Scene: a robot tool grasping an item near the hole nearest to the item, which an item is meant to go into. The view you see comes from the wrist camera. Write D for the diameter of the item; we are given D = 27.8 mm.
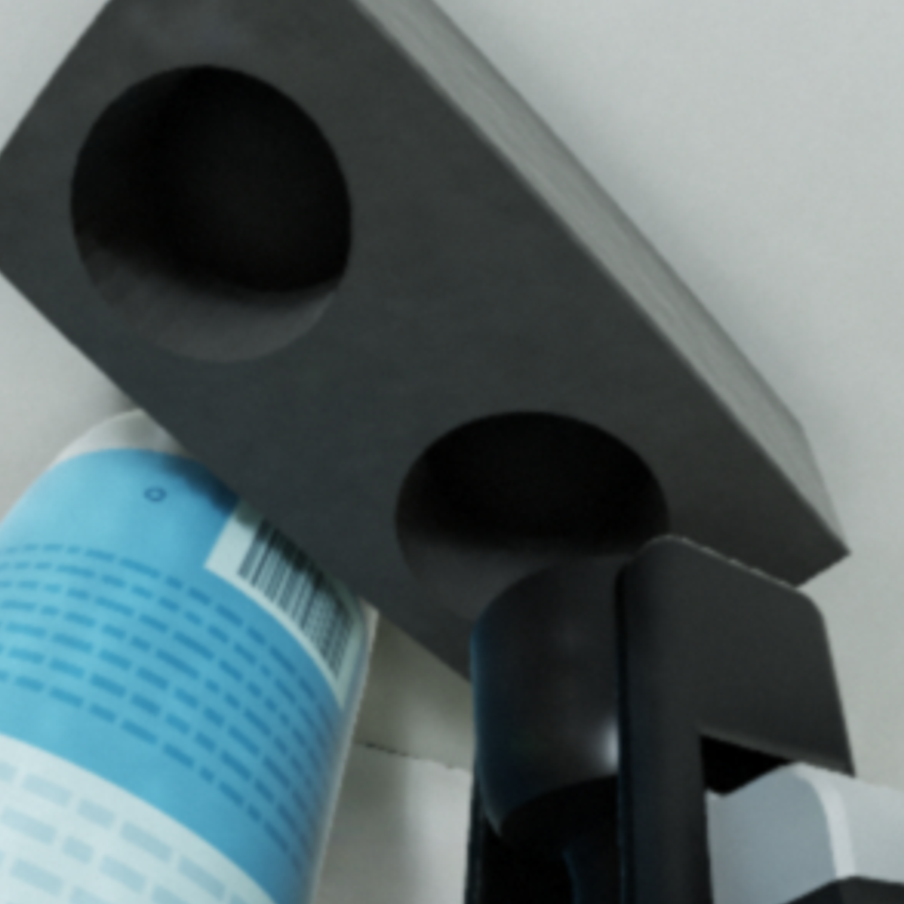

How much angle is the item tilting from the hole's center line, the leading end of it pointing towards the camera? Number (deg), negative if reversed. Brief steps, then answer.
If it were straight, the item would be seen about 43° from end-on
It's seen about 58° from end-on
Its rear end leans 58 - 43 = 15° further from the camera, so its leading end points nearer to the camera
So: 15
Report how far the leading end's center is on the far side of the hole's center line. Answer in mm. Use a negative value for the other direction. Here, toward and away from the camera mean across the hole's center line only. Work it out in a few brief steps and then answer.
Leading end at (598, 628), hole at (531, 532)
Gap along the axis ≈ 13.8 mm
Pushed straight in, it lands at (597, 550)
Its miss has a component of 15.1 px further from the camera
Scale that way ≈ 6.72 px/mm
Offset = 15.1 / 6.72 = 2.2 mm
So: 2.2
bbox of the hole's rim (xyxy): [394, 411, 668, 633]
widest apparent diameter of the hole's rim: 274 px
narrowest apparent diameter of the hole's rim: 222 px
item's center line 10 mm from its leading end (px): (610, 710)
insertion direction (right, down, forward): [-0.03, -0.54, 0.84]
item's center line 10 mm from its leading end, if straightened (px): (599, 695)
